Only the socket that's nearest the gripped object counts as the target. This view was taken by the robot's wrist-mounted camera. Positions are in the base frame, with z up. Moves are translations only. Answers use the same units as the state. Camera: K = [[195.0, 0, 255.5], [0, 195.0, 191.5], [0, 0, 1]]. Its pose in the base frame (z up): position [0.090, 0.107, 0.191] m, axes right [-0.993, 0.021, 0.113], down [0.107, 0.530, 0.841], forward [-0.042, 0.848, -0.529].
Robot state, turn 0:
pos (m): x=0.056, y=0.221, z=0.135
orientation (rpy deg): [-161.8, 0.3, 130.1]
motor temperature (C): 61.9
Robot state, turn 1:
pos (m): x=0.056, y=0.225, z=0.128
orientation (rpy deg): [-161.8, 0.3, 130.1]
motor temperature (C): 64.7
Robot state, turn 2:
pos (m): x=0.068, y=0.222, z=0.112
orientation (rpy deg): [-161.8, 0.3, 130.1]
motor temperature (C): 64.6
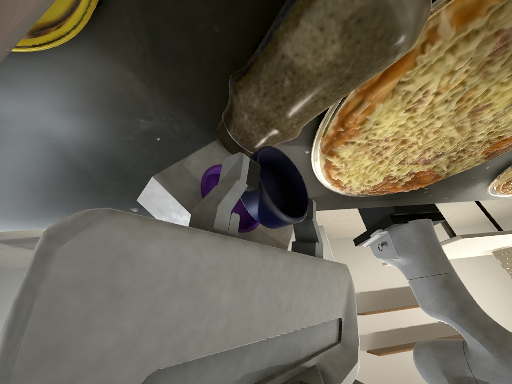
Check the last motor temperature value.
64.6 C
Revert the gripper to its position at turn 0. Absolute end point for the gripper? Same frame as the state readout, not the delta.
x=0.056, y=0.221, z=0.135
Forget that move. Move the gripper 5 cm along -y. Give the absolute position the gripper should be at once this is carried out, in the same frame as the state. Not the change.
x=0.068, y=0.172, z=0.112
